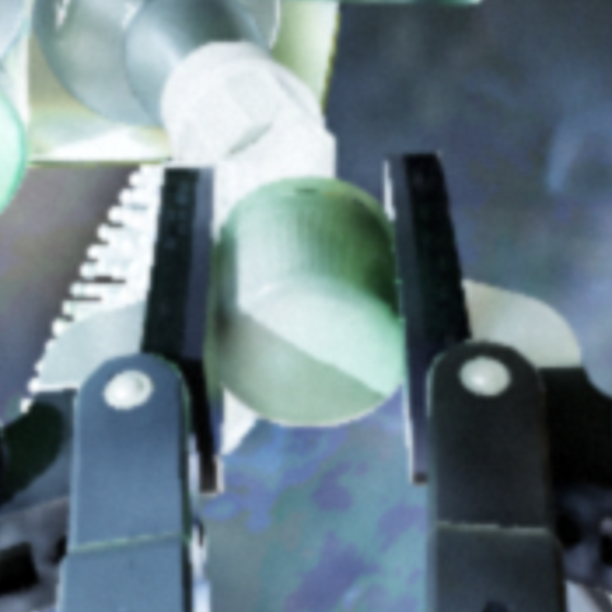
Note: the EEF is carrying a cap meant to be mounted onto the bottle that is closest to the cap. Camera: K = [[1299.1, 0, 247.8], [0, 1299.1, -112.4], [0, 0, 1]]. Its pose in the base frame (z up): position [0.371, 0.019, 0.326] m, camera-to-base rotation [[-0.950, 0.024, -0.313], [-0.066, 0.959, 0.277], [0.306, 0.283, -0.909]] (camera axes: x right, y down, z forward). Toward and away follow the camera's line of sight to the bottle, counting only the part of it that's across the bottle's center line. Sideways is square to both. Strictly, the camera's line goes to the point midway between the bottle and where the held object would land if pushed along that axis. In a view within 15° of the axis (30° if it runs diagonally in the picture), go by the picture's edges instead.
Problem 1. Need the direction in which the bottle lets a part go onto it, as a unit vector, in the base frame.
[0.00, 0.00, -1.00]
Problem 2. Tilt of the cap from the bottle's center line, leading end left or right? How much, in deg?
Right, 21 degrees
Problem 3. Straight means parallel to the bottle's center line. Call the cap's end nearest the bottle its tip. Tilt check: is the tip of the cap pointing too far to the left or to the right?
right
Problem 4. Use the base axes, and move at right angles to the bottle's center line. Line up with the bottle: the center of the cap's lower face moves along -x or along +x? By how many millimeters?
-x, 0.3 mm
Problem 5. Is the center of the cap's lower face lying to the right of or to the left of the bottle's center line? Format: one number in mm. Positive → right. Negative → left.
-1.7
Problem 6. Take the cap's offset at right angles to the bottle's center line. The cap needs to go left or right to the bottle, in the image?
Right
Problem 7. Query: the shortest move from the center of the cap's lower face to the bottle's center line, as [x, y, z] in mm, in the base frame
[-0.3, -2.7, 0.0]
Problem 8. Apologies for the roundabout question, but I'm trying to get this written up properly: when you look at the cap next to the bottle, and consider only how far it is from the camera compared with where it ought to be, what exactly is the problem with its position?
It's too far from the camera
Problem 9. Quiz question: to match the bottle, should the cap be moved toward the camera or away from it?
Toward it
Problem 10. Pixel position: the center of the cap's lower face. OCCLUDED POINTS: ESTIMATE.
(307, 247)
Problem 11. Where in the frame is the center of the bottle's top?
(273, 173)
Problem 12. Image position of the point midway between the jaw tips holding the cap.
(305, 214)
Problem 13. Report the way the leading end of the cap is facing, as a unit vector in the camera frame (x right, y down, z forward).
[0.03, -0.44, 0.90]
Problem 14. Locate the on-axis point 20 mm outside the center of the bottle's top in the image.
(321, 245)
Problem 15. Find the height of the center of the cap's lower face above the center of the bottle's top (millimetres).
16.0 mm
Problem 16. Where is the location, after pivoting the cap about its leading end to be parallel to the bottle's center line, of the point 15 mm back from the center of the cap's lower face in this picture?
(348, 310)
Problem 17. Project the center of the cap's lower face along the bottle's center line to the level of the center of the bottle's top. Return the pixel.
(270, 189)
